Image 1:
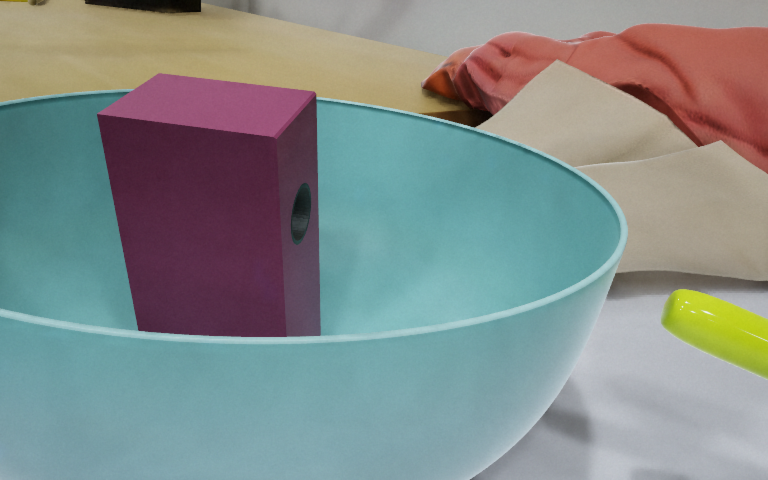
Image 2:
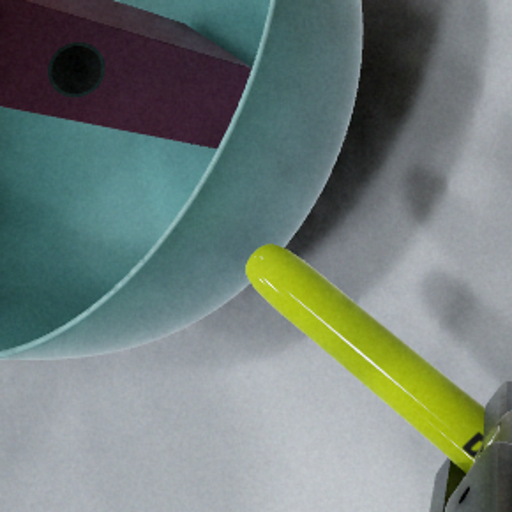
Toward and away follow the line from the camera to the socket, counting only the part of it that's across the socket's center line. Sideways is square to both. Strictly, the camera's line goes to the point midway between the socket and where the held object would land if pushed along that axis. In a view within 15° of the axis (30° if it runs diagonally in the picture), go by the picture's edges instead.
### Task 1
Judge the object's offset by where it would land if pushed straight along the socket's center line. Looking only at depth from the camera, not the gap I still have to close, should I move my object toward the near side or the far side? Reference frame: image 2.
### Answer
Toward the near side.
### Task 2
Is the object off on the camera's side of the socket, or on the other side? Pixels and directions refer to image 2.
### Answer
the other side
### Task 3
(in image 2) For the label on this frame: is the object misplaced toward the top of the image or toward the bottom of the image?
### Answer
Bottom
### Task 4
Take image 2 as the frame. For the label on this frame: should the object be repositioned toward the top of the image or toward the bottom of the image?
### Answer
Top
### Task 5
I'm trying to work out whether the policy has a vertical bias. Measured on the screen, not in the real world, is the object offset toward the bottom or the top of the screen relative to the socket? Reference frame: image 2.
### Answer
Bottom
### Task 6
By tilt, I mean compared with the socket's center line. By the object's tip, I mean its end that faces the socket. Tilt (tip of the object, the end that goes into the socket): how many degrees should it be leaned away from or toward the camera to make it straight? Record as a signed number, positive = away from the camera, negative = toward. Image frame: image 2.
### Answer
15.2°
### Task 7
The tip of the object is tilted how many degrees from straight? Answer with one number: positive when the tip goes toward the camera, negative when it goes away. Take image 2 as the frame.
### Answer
+15.2°
